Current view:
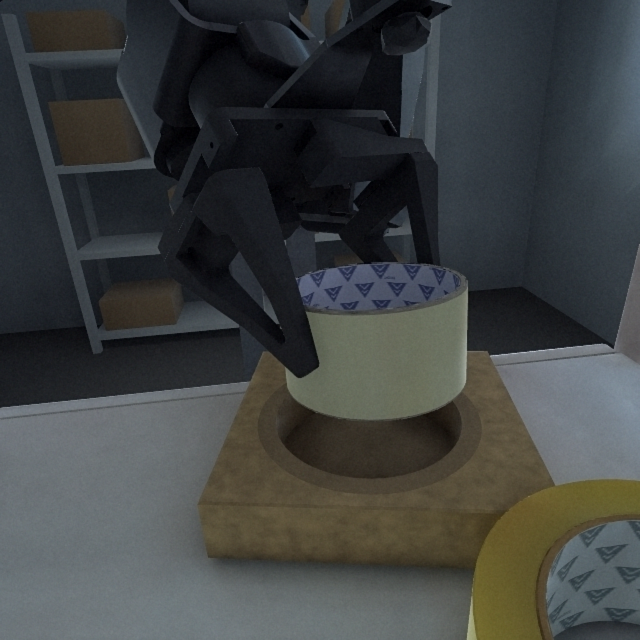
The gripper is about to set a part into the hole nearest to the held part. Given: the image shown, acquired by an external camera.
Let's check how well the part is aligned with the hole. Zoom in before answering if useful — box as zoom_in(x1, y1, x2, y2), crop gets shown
zoom_in(270, 250, 600, 580)
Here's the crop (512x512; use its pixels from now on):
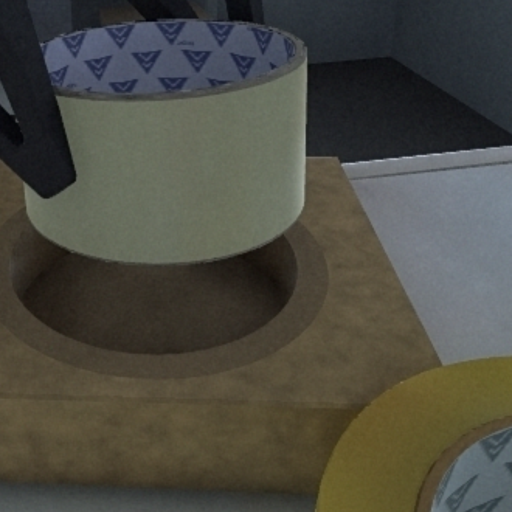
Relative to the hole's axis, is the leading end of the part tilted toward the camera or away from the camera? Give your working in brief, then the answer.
Leading end at [162, 195]
30 mm back along its center line: [157, 101]
If it were straight, that would be at [161, 104]
The difference has a component of 3.1 px away from the camera
At about 1.36 px/mm, that's 3.1 / 1.36 = 2.3 mm
Its upper end leans asin(2.3 / 30) = 4° that way, so its leading end points toward the camera
Answer: toward
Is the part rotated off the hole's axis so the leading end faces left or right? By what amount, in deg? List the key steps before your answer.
Leading end at [162, 195]
30 mm back along its center line: [157, 101]
If it were straight, that would be at [161, 104]
The difference has a component of 4.1 px left
At about 3.48 px/mm, that's 4.1 / 3.48 = 1.2 mm
Its upper end leans asin(1.2 / 30) = 2° that way, so its leading end points right
Answer: right, 2°
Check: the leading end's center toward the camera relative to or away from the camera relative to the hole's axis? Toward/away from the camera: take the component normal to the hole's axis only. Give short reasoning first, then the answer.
Leading end at [162, 195], hole at [150, 254]
Gap along the axis ≈ 17.5 mm
Pushed straight in, it lands at [162, 243]
Its miss has a component of 11.2 px away from the camera
Scale that way ≈ 1.86 px/mm
Offset = 11.2 / 1.86 = 6.0 mm
Answer: away
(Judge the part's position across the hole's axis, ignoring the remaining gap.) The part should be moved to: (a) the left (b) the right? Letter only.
a
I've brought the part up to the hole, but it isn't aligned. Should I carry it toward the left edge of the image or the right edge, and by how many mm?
The left edge, 3.7 mm
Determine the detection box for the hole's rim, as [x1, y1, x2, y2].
[9, 184, 297, 354]
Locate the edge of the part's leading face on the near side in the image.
[163, 267]
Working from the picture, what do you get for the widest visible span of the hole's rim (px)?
288 px
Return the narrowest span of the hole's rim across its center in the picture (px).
169 px
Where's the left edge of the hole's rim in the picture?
[11, 253]
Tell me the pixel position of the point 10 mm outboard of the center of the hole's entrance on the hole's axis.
[150, 226]
